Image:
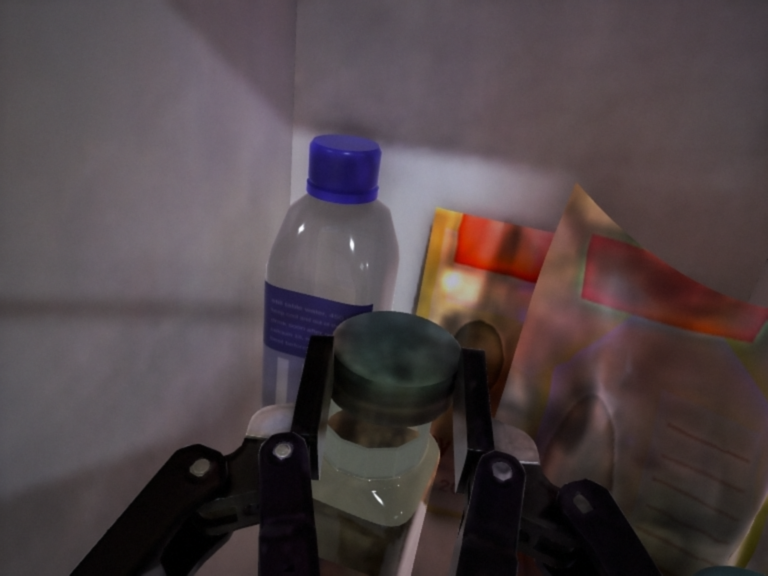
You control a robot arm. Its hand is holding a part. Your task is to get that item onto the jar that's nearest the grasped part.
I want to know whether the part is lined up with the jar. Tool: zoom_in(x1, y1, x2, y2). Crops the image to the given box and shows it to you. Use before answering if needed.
zoom_in(220, 280, 500, 560)
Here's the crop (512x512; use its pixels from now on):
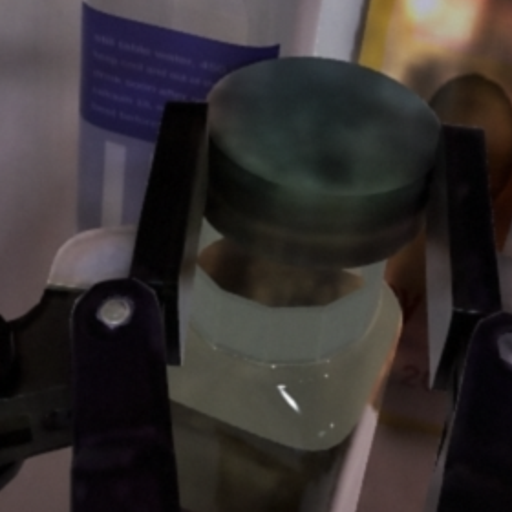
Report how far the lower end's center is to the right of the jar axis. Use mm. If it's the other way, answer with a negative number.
3.8
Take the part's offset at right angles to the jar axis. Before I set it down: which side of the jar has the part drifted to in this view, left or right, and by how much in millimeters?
Right, 3.8 millimeters
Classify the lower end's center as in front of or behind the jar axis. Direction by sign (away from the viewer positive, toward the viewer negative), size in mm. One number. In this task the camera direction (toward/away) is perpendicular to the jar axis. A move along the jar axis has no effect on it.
3.3
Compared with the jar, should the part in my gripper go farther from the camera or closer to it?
It should go closer to the camera.
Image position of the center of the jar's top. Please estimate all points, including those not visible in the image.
(283, 239)
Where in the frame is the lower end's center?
(311, 187)
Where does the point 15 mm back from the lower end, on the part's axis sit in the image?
(322, 120)
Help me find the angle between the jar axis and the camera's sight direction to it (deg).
50 degrees
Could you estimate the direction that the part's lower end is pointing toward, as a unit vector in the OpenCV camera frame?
[-0.13, 0.88, 0.45]
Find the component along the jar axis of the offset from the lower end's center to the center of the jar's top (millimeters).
10.2 mm
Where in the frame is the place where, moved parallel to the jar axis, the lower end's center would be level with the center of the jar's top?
(305, 230)
